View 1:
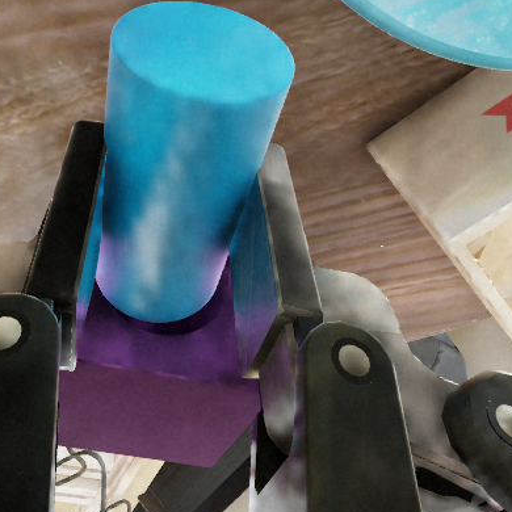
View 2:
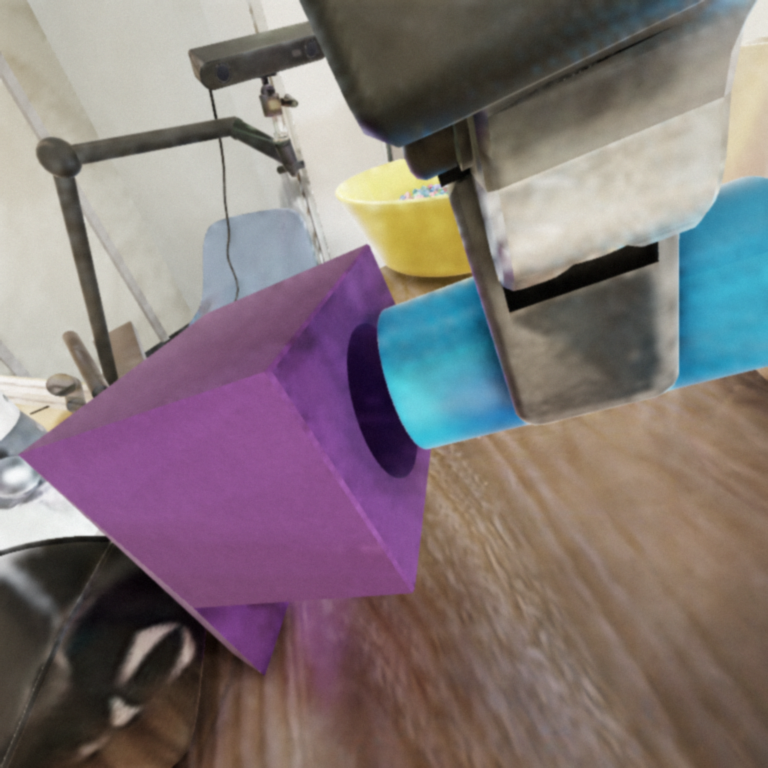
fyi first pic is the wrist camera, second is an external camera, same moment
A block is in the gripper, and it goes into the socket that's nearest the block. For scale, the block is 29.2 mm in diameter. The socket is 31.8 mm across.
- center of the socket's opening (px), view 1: (166,272)
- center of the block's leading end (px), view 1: (157,265)
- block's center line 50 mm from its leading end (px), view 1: (194,93)
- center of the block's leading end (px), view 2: (406,379)
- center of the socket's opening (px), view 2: (387,398)
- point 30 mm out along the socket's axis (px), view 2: (541,357)
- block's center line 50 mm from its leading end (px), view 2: (689,292)
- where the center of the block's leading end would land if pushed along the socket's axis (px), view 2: (386,384)
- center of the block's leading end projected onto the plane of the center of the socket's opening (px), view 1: (153,276)

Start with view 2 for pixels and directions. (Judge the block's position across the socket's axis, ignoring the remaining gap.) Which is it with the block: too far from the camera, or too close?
Too far from the camera, 2 mm.

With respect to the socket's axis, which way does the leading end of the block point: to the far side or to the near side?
near side

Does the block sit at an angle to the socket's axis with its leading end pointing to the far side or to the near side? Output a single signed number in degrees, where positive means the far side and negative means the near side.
-4

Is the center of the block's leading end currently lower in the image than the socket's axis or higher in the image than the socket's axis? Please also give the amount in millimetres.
higher, 3 mm

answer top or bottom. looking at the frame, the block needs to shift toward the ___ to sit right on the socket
bottom

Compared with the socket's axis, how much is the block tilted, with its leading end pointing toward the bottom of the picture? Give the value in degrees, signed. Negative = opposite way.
1

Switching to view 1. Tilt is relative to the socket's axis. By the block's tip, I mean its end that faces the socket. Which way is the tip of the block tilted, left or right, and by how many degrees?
Right, 4 degrees
